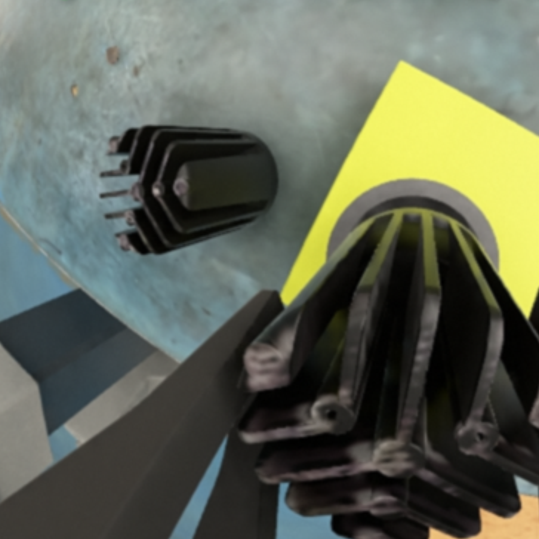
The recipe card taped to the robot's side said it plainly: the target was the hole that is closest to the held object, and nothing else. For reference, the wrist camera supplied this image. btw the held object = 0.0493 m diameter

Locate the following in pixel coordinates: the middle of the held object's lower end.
x=411, y=289
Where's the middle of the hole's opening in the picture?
x=412, y=266
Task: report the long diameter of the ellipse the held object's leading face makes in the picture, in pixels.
163
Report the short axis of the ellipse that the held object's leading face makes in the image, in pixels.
154
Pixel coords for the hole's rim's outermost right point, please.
x=482, y=268
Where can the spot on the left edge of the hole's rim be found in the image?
x=342, y=262
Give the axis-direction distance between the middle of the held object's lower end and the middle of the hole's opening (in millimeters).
22.4
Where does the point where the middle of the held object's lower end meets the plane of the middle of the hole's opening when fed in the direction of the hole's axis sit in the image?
x=412, y=268
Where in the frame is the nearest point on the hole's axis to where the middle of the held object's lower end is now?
x=411, y=286
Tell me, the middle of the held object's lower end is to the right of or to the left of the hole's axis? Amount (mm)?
0.0 mm
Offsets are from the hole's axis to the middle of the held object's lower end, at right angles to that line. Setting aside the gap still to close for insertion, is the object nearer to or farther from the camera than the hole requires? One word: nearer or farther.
farther
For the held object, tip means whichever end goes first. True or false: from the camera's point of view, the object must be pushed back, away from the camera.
False
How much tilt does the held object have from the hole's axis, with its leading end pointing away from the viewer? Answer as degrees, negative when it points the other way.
3
